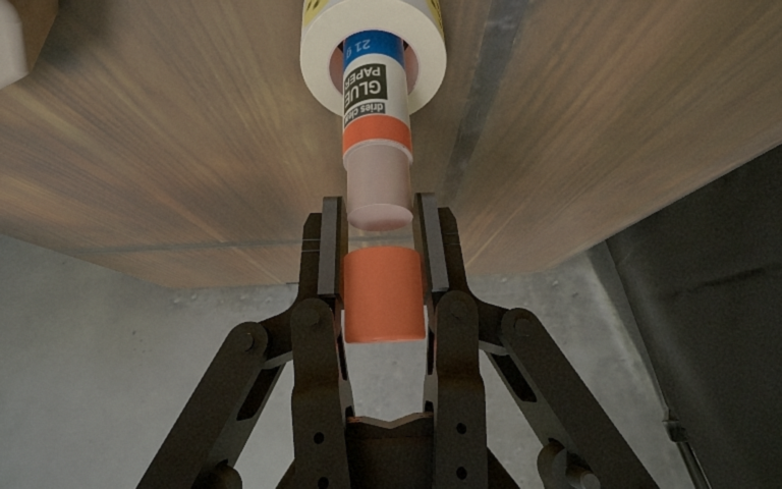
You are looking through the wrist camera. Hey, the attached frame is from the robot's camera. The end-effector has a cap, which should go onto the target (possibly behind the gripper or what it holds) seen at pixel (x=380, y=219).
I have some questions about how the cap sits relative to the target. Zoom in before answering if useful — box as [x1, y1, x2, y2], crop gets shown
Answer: [250, 170, 490, 410]
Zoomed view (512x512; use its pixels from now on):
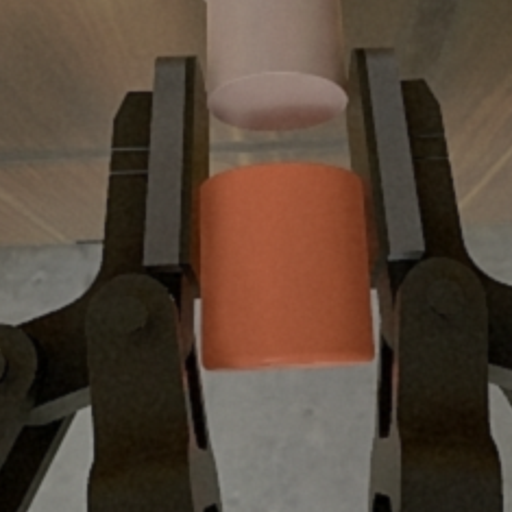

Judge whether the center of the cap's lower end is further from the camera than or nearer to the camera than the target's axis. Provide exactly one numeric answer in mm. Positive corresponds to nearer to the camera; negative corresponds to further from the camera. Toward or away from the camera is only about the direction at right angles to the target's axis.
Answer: -3.1

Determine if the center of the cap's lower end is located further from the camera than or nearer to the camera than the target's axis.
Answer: Further

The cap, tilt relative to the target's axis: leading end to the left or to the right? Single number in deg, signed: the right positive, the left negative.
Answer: -0.1

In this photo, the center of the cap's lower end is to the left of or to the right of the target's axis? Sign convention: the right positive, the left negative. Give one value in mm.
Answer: 0.0
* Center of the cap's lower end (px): (281, 188)
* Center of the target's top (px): (277, 105)
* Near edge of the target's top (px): (276, 73)
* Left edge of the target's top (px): (206, 108)
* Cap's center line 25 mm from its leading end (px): (287, 342)
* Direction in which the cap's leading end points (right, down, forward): [-0.05, -0.94, 0.32]
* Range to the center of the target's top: 11.5 cm
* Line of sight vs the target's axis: 65.7°
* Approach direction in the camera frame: [-0.05, -0.94, 0.34]
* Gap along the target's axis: 13.7 mm
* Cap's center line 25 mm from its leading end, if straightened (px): (287, 342)
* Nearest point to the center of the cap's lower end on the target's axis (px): (280, 182)
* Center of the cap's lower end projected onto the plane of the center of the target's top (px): (278, 112)
